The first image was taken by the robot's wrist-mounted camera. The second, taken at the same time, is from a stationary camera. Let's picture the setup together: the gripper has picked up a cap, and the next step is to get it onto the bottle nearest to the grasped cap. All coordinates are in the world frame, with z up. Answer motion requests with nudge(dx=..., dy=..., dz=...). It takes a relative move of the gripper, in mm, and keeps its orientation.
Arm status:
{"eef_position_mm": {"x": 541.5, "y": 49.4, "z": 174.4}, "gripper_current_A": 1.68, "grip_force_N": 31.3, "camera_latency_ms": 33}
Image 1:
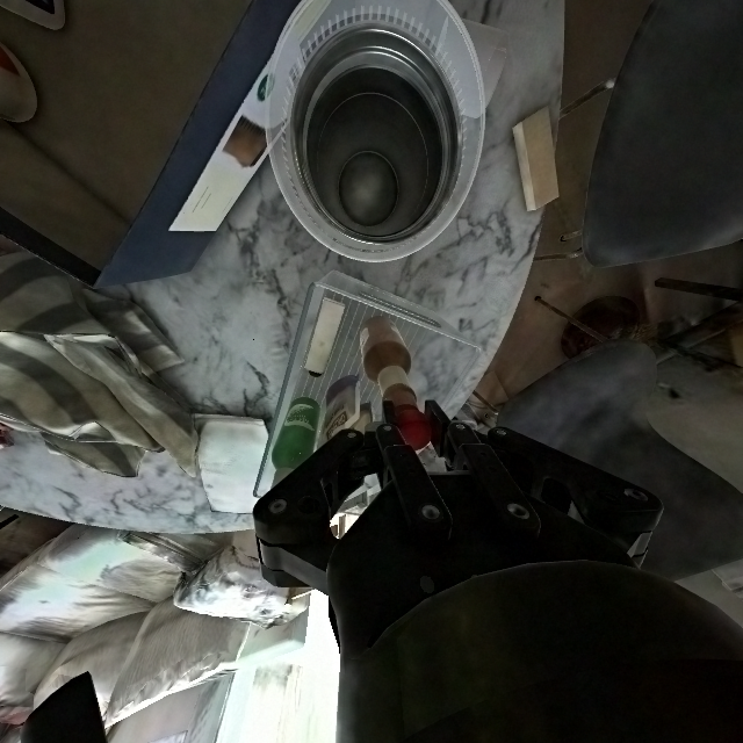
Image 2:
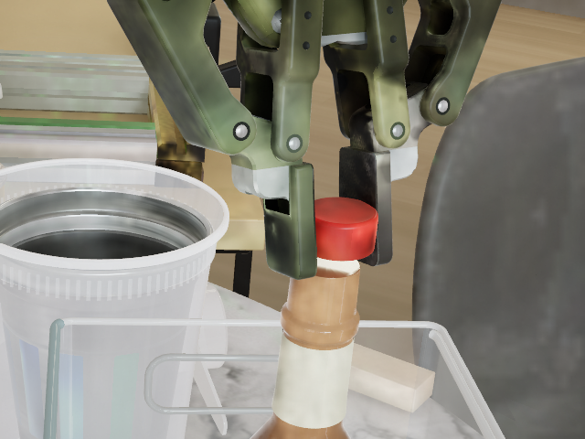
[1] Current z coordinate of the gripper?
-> 174.4 mm
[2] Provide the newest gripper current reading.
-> 1.68 A
